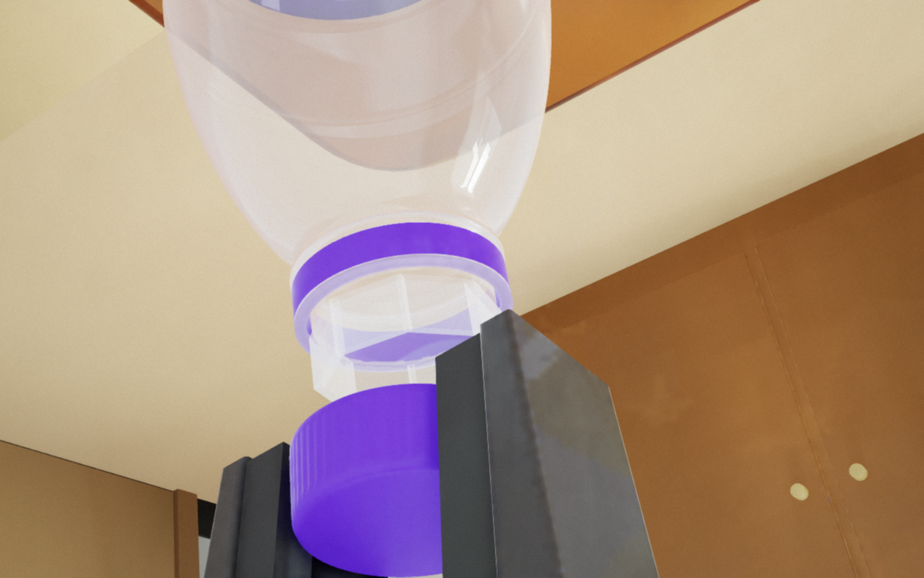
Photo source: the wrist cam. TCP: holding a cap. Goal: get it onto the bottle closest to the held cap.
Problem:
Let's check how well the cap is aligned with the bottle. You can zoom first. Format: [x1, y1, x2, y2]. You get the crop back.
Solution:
[190, 158, 610, 578]
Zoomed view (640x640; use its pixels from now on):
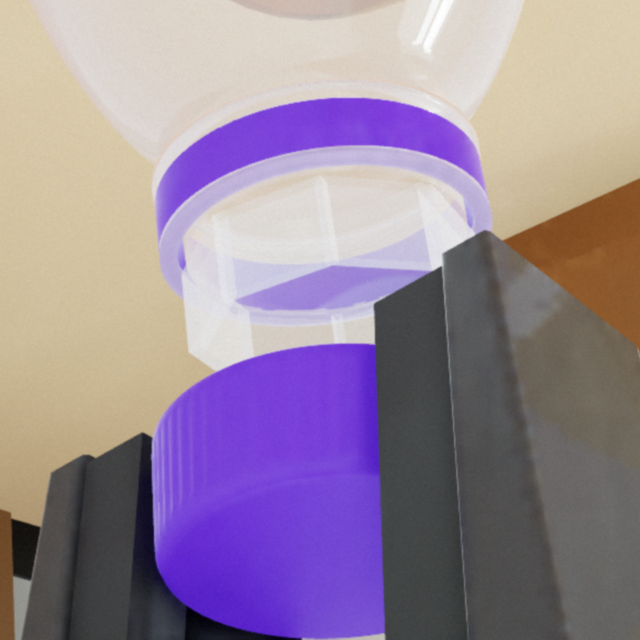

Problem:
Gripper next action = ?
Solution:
Swing the cap's tail end 4° right and 8° away from the camera, pivoting on its leading end. Shift the cap 1.9 mm right and 4.9 mm toward the camera. Then push it straight on.
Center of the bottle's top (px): (340, 330)
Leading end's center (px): (334, 444)
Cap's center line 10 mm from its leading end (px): (339, 544)
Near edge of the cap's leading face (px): (321, 342)
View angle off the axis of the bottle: 63°
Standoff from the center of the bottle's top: 8.8 mm
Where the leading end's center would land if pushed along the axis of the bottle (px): (322, 357)
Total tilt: 9°
